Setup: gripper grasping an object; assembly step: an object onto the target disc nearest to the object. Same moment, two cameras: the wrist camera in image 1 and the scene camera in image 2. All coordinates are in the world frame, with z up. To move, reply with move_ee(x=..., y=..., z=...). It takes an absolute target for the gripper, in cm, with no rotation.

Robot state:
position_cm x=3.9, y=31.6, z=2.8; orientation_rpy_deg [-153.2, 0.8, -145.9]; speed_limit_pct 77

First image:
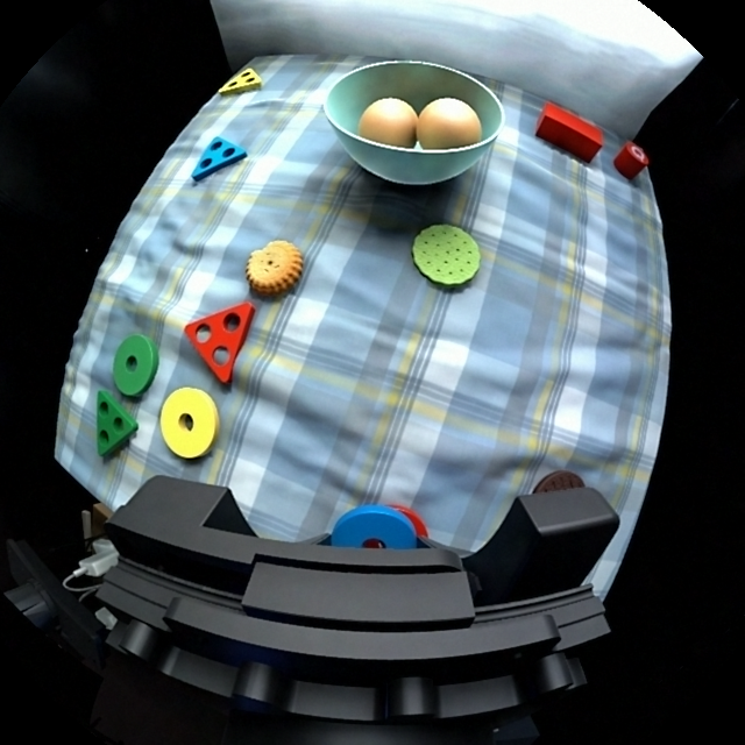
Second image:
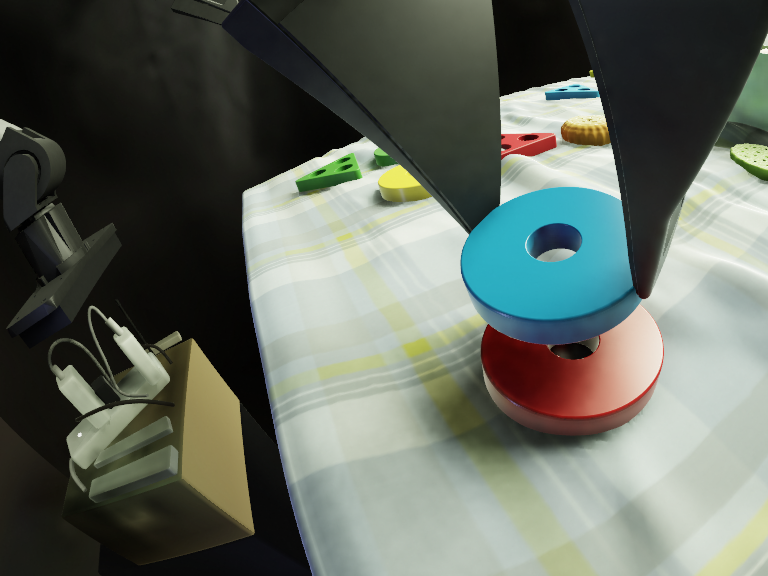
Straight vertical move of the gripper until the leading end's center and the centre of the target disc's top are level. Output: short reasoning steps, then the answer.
Now at x=3.9, y=31.6, z=2.8
Move by x=0.0, y=0.0, z=-1.2
x: 3.9 + 0.0 = 3.9
y: 31.6 + 0.0 = 31.6
z: 2.8 - 1.2 = 1.6
Final answer: move_ee(x=3.9, y=31.6, z=1.6)
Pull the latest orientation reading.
[-153.2, 0.8, -145.9]
